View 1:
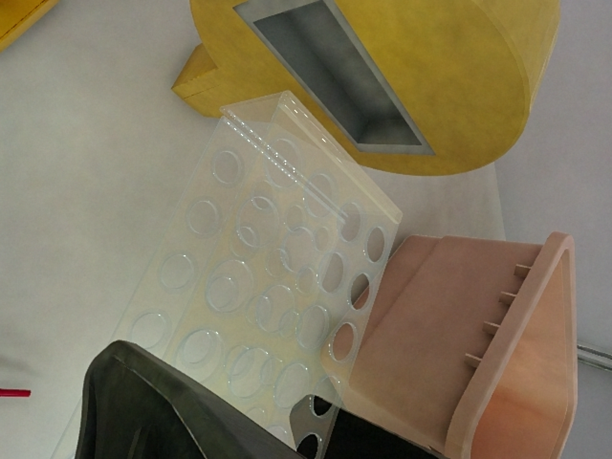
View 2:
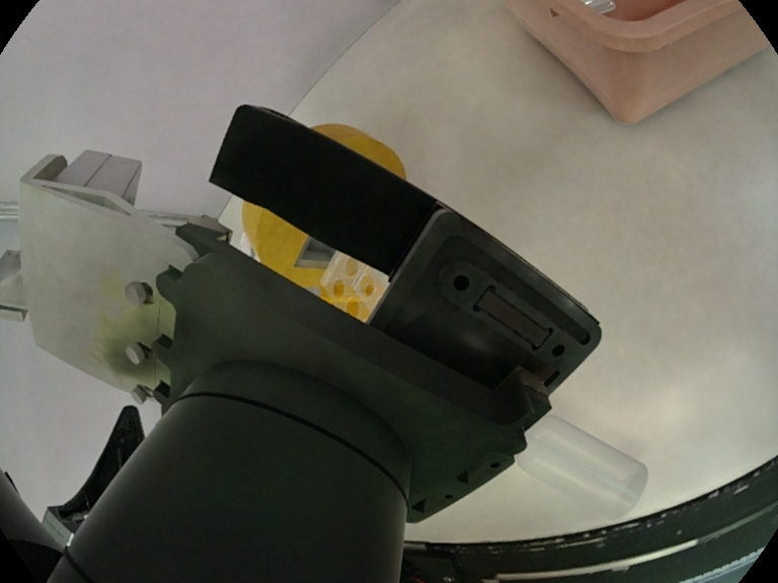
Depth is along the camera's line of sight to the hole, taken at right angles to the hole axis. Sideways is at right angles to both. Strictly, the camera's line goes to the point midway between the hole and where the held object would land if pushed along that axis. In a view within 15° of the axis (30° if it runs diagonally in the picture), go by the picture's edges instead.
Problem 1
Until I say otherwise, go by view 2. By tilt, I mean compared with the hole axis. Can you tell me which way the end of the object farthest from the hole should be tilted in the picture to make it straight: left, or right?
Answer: Right
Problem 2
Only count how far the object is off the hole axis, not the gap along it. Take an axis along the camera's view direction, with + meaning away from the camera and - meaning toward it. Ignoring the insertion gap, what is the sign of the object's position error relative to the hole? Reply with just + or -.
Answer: -
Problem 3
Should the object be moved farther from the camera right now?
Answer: Yes
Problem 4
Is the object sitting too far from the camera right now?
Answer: No
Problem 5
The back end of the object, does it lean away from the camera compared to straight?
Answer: No
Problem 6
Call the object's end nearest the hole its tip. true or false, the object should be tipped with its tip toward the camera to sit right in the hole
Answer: true
